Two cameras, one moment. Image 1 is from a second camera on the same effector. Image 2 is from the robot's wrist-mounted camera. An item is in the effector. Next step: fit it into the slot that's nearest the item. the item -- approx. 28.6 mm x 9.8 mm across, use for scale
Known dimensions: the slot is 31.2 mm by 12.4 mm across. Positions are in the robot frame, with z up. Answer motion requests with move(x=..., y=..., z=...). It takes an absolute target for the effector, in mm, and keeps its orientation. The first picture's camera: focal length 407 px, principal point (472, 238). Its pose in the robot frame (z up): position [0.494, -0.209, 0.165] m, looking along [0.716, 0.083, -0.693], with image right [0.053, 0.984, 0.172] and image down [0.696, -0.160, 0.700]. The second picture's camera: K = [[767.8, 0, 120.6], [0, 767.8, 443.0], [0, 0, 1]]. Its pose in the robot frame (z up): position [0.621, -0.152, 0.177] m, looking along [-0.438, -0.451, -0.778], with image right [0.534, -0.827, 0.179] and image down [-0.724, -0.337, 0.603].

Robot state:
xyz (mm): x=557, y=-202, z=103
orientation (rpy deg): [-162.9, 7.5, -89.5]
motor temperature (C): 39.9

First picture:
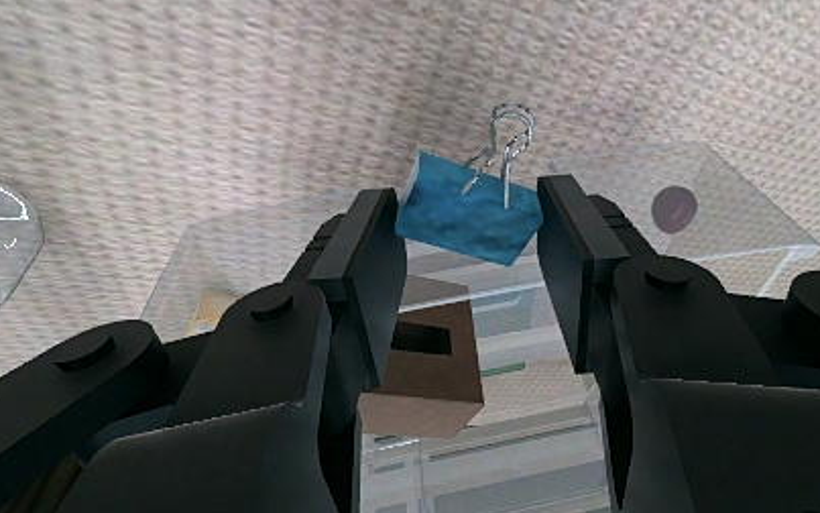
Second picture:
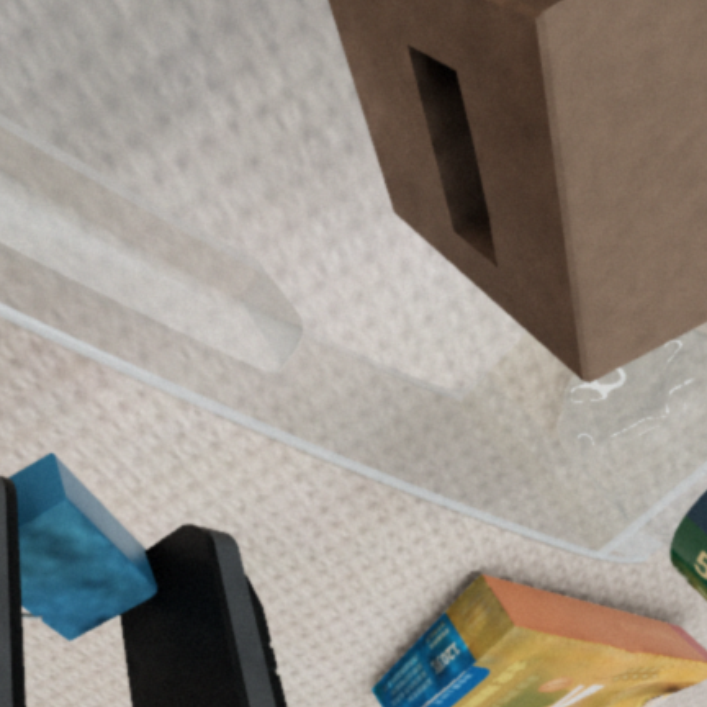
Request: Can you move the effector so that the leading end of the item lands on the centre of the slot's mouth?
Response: move(x=621, y=-221, z=87)
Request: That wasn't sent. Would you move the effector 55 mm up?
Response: move(x=557, y=-202, z=158)
